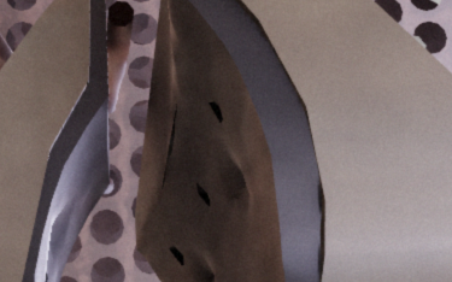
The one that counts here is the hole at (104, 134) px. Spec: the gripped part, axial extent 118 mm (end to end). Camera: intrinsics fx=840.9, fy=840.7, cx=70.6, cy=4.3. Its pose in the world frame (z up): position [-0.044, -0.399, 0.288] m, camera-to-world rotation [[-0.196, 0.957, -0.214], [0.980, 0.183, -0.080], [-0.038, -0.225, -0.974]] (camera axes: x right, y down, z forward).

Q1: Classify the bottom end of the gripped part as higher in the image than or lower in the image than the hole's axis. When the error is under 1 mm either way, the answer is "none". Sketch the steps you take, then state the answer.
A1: Bottom at (108, 106), hole at (104, 134)
Gap along the axis ≈ 4.3 mm
Pushed straight in, it lands at (108, 108)
Its miss has a component of 25.8 px toward the top of the picture
Scale that way ≈ 4.16 px/mm
Offset = 25.8 / 4.16 = 6.2 mm
Final answer: Higher
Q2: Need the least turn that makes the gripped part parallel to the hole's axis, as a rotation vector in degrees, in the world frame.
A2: [1, -2, 0]
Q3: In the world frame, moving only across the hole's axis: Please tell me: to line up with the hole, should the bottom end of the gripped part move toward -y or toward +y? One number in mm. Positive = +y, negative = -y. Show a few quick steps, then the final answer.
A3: Move to the right ≈ -1.0 mm, along [-0.20, 0.98, 0.00]
Move toward the bottom of the picture ≈ 6.2 mm, along [0.98, 0.20, 0.00]
y: -1.0 × 0.98 + 6.2 × 0.2 = 0.3 mm
Final answer: +0.3
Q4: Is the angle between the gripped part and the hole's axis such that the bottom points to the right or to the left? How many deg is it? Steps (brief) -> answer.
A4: Bottom at (108, 106)
50 mm back along its center line: (111, 84)
If it were straight, that would be at (110, 77)
The difference has a component of 1.2 px to the right
At about 5.57 px/mm, that's 1.2 / 5.57 = 0.2 mm
Its top leans asin(0.2 / 50) = 0° that way
Final answer: 0°
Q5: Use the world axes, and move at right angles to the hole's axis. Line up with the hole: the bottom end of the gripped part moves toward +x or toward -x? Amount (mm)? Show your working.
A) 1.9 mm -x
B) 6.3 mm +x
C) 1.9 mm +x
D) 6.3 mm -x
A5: Move to the right ≈ -1.0 mm, along [-0.20, 0.98, 0.00]
Move toward the bottom of the picture ≈ 6.2 mm, along [0.98, 0.20, 0.00]
x: -1.0 × -0.2 + 6.2 × 0.98 = 6.3 mm
Final answer: B
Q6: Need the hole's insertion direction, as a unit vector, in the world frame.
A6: [0.00, 0.00, -1.00]
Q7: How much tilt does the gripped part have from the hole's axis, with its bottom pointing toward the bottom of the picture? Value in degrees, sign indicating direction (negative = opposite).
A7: -2
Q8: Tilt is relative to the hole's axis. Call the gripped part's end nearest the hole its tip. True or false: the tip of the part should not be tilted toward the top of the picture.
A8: True
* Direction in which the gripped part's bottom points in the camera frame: [0.03, 0.20, 0.98]
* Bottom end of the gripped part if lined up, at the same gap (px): (104, 133)
